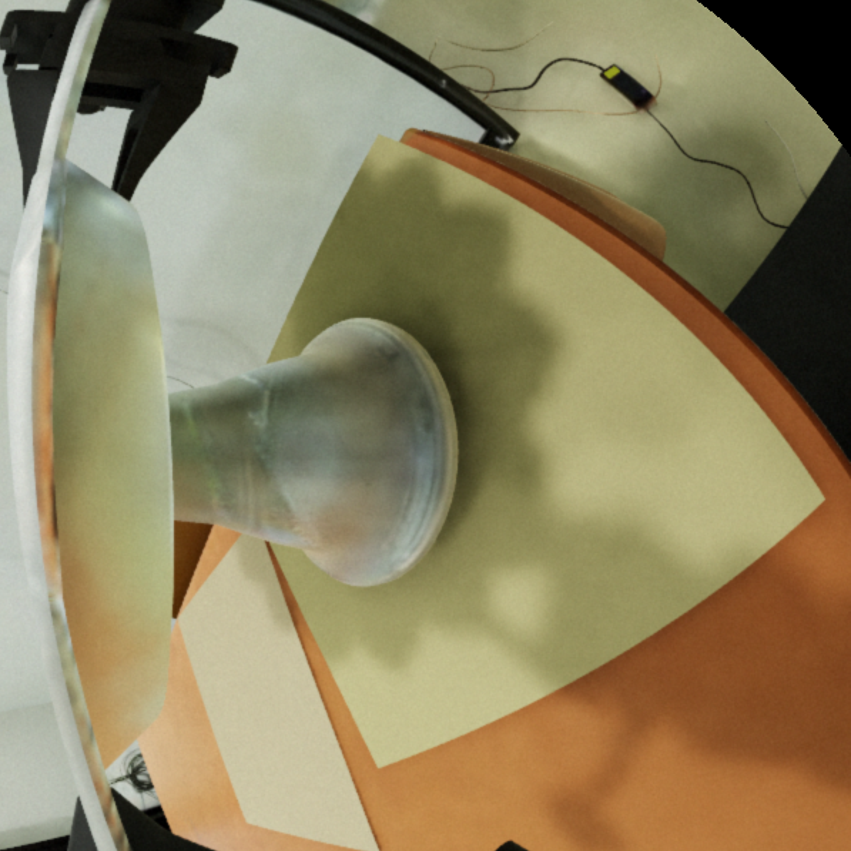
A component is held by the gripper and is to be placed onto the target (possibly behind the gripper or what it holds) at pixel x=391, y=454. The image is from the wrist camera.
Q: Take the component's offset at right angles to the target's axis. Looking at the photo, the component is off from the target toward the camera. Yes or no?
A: No

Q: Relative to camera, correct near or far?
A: Near

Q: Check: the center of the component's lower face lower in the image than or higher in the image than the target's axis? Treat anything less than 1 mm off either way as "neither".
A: higher

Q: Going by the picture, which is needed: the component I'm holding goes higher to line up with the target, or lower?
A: lower

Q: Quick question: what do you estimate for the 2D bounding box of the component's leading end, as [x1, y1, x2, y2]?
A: [284, 320, 459, 583]

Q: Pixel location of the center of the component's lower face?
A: (353, 452)

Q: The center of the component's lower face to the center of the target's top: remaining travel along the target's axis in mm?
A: 11.7 mm

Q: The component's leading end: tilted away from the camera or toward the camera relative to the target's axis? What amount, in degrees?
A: 1° toward

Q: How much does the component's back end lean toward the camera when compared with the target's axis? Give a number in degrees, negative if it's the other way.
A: -1

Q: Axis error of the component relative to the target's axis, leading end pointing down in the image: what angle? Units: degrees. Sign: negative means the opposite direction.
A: 0

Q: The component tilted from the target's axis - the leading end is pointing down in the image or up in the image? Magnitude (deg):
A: 0°

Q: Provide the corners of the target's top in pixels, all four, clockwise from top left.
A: (377, 133), (827, 499), (377, 769), (227, 453)
